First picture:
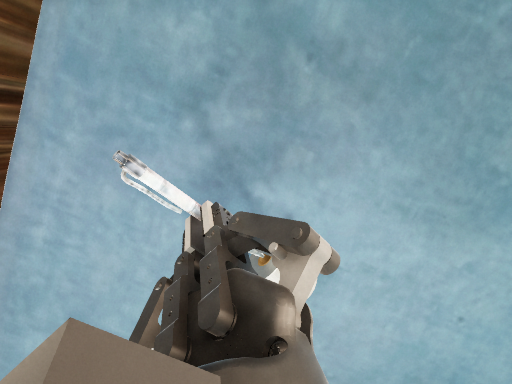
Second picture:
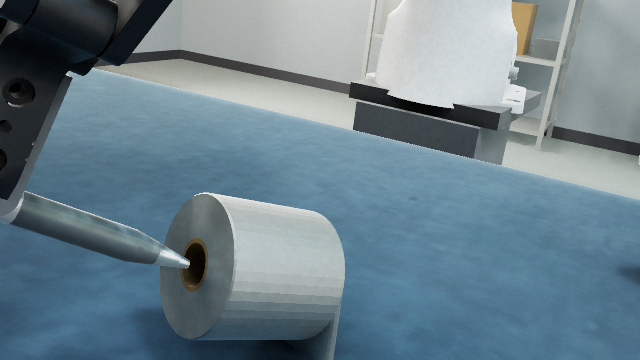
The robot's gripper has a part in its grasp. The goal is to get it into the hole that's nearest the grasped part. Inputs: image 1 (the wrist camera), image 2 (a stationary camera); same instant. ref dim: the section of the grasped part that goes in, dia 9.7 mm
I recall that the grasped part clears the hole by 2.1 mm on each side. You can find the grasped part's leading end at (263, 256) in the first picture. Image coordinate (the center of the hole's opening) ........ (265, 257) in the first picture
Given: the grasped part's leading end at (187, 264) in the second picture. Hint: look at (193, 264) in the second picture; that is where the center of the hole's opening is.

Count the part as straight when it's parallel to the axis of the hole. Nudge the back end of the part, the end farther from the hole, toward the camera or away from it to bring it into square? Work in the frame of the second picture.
Away from it

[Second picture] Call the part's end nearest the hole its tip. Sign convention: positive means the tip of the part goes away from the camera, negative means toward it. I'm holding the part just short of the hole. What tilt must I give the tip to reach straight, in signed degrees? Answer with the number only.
-4

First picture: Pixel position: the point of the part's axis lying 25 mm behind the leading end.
(244, 243)

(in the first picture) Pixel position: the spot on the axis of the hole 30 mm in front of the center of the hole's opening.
(241, 237)

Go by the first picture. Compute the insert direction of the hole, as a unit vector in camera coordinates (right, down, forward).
[0.67, 0.64, 0.38]

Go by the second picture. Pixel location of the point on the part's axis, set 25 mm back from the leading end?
(116, 240)

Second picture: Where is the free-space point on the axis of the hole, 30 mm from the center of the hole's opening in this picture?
(100, 256)

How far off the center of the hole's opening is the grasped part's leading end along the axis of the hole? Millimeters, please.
2.4 mm

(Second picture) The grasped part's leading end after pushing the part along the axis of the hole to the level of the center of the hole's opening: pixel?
(194, 264)

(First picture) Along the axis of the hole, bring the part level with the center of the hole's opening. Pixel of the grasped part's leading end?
(265, 257)
